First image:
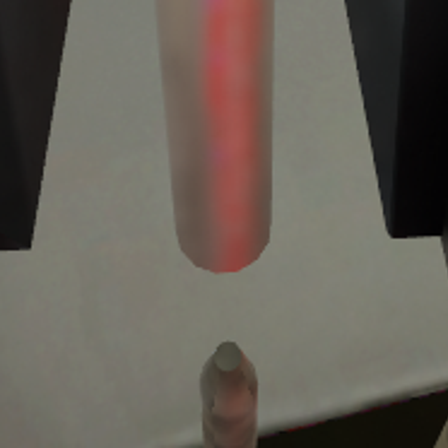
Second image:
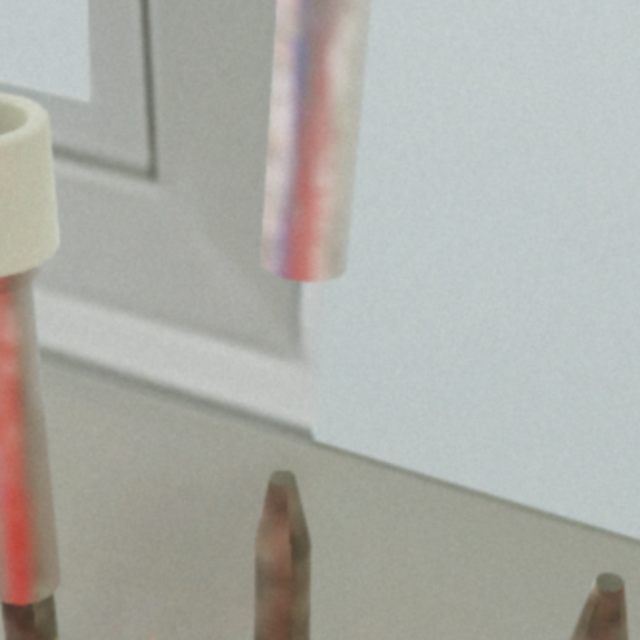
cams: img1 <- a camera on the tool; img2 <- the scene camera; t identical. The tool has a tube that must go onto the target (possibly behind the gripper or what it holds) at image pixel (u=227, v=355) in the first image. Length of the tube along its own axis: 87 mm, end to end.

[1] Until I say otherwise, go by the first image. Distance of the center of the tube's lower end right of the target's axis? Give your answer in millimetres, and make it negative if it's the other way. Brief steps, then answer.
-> Lower end at (223, 225), target at (227, 355)
Gap along the axis ≈ 33.8 mm
Pushed straight on, it lands at (226, 321)
Its miss has a component of 1.0 px left
Scale that way ≈ 6.81 px/mm
Offset = 1.0 / 6.81 = 0.1 mm
Answer: -0.1

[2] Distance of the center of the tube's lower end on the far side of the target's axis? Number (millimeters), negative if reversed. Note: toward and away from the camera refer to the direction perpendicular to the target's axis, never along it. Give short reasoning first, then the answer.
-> The first image: lower end at (223, 225), target at (227, 355)
The second image: lower end at (303, 264), target at (282, 477)
Let g be the gap along the axis, d the offset away from the first image's camera, and s the offset to the right in the first image
s ≈ -0.1 mm
In the first image it looks 14.2 mm out along the axis: 0.29 g + 0.96 d = 14.2
In the second image it looks 29.5 mm out along the axis: 0.81 g + 0.46 d - 0.37 s = 29.5
Solving: g = 33.8 mm, d = 4.6 mm
Answer: 4.6

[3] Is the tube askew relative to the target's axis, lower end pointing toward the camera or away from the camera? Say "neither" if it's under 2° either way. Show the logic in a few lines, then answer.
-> Lower end at (223, 225)
30 mm back along its center line: (217, 80)
If it were straight, that would be at (220, 106)
The difference has a component of 27.1 px away from the camera
At about 8.58 px/mm, that's 27.1 / 8.58 = 3.2 mm
Its back end leans asin(3.2 / 30) = 6° that way, so its lower end points toward the camera
Answer: toward

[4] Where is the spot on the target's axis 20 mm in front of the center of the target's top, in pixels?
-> (226, 305)

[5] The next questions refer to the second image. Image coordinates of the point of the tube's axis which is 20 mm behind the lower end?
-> (314, 125)

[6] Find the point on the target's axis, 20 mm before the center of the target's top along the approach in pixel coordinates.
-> (283, 363)

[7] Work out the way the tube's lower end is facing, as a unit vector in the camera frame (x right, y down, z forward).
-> [-0.11, 0.90, 0.43]

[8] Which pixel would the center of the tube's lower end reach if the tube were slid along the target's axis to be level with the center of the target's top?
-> (301, 463)
